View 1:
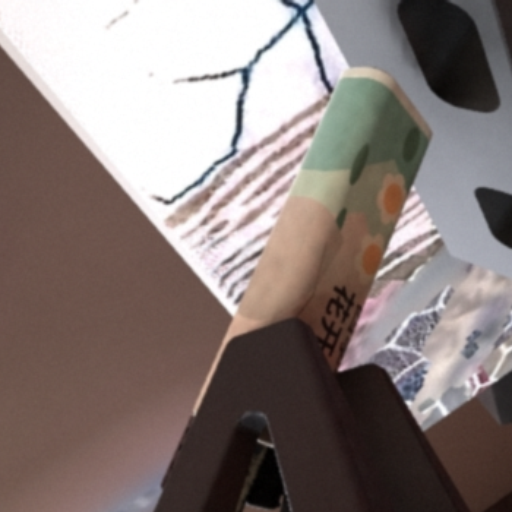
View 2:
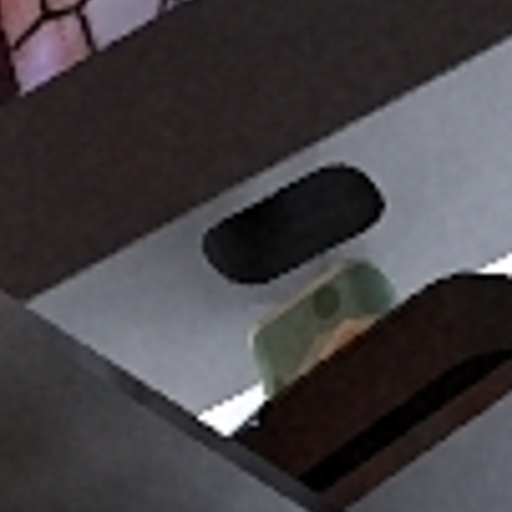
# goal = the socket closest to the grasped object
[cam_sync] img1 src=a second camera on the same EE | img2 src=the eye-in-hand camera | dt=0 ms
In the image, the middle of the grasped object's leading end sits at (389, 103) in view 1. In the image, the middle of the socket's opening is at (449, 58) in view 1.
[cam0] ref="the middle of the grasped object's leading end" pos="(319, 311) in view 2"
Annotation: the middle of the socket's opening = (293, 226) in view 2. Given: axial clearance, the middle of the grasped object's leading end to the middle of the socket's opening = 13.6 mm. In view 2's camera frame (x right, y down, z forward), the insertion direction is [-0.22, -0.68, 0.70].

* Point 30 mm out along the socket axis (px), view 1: (363, 179)
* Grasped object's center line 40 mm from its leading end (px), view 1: (309, 292)
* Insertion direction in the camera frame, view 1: [0.57, -0.80, 0.17]
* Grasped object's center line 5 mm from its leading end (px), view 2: (327, 331)
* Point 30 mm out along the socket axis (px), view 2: (335, 378)
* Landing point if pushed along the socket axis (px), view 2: (301, 246)
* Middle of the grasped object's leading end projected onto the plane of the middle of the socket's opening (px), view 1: (427, 50)
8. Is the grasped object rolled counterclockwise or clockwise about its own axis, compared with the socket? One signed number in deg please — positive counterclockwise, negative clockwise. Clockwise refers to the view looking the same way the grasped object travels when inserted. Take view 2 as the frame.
4
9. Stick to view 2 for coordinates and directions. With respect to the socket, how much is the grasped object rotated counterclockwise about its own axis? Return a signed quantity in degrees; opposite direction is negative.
4
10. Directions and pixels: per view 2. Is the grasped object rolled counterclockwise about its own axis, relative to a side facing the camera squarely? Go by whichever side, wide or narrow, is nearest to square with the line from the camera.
Yes
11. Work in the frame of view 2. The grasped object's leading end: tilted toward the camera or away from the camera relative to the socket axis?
Away
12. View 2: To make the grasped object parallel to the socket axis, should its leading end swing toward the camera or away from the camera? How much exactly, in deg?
Toward, 12°
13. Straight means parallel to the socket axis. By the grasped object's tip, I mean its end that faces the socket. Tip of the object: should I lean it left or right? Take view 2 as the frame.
Right.
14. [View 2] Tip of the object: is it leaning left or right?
Left.
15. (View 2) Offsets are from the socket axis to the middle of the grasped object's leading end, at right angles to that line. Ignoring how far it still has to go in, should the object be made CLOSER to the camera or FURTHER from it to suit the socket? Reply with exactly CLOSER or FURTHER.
CLOSER
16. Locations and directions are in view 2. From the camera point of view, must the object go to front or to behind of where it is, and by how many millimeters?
To front, 5.0 mm
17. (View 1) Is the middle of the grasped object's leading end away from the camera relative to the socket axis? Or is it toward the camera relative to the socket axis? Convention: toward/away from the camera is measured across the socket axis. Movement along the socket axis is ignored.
Away
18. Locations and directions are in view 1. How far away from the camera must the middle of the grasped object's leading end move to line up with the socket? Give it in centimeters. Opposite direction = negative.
-0.23
